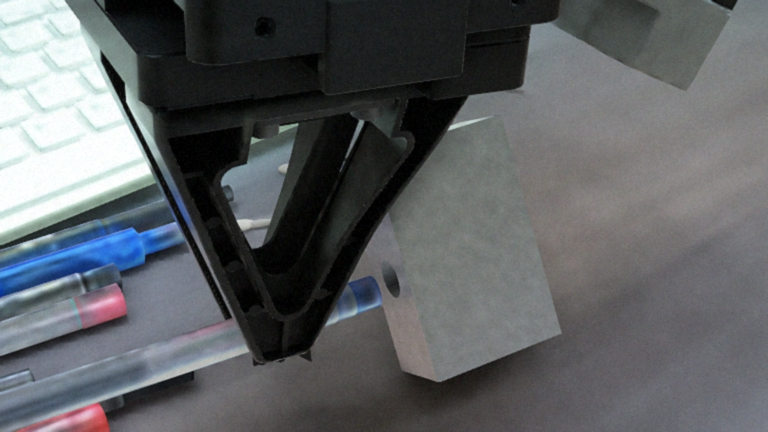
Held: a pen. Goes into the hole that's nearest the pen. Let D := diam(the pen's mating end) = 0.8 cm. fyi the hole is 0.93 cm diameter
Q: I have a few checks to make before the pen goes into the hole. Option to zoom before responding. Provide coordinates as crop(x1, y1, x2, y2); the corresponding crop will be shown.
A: crop(320, 230, 420, 330)
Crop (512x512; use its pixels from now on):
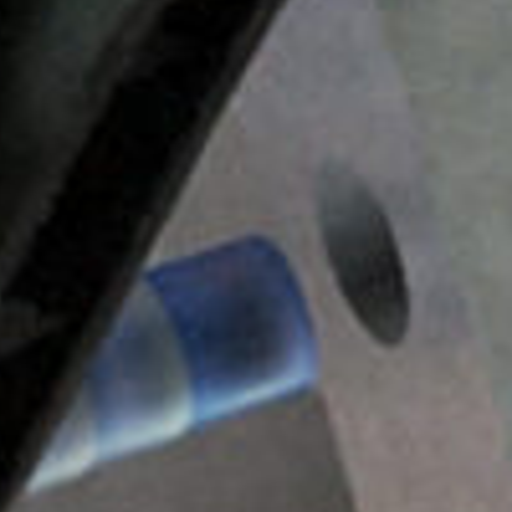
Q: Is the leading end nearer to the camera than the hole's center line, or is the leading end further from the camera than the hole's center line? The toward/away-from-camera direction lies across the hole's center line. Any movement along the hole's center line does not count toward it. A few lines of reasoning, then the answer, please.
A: Leading end at [289, 310], hole at [361, 250]
Gap along the axis ≈ 3.1 mm
Pushed straight in, it lands at [349, 288]
Its miss has a component of 24.3 px further from the camera
Scale that way ≈ 7.39 px/mm
Offset = 24.3 / 7.39 = 3.3 mm
Answer: further
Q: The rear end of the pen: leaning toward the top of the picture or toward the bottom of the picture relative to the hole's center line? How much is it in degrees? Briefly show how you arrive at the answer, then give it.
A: Leading end at [289, 310]
10 mm back along its center line: [91, 375]
If it were straight, that would be at [91, 381]
The difference has a component of 5.8 px toward the top of the picture
At about 22.26 px/mm, that's 5.8 / 22.26 = 0.3 mm
Its rear end leans asin(0.3 / 10) = 2° that way, so its leading end points toward the bottom of the picture
Answer: up, 2°
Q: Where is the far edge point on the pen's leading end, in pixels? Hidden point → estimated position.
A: [262, 319]
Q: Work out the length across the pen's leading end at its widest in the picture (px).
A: 164 px
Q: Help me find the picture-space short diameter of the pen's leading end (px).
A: 58 px
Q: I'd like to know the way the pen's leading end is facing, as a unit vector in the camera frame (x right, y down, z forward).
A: [0.89, -0.27, 0.37]
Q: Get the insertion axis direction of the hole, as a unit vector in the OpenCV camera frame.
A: [0.89, -0.30, 0.35]
